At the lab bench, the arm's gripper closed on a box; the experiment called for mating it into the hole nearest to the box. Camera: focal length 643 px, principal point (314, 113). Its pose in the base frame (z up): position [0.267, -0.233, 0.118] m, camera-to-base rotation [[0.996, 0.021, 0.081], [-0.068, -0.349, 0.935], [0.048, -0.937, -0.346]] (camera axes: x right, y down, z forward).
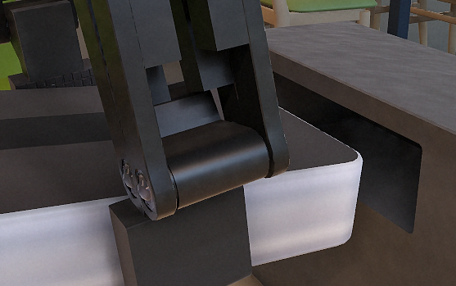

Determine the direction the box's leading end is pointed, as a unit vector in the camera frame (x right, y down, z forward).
[0.82, -0.07, 0.57]

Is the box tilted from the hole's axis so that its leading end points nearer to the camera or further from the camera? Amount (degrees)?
3° further

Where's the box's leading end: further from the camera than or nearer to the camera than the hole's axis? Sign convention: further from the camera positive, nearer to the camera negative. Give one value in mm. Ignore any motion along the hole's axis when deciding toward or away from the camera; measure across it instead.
0.0

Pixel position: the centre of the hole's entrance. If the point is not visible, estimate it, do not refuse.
(328, 140)

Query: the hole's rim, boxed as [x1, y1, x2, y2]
[262, 66, 423, 236]

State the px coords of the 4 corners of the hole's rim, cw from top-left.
(263, 66), (423, 145), (412, 236), (262, 135)

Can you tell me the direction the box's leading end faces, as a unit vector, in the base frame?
[0.86, 0.51, -0.09]

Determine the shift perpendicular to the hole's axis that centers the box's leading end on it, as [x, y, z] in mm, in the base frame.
[0.0, 0.0, 0.0]

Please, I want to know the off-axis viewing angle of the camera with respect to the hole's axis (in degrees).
56

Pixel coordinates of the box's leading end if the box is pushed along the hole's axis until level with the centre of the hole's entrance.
(328, 140)

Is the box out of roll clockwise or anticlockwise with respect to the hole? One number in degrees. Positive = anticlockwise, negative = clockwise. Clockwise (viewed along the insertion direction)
0

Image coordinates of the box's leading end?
(289, 148)

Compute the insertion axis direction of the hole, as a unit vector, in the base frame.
[0.86, 0.51, 0.00]

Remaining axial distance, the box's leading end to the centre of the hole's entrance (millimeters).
11.0 mm

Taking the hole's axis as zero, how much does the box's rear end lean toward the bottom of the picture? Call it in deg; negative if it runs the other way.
-5

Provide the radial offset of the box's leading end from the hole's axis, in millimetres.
0.1
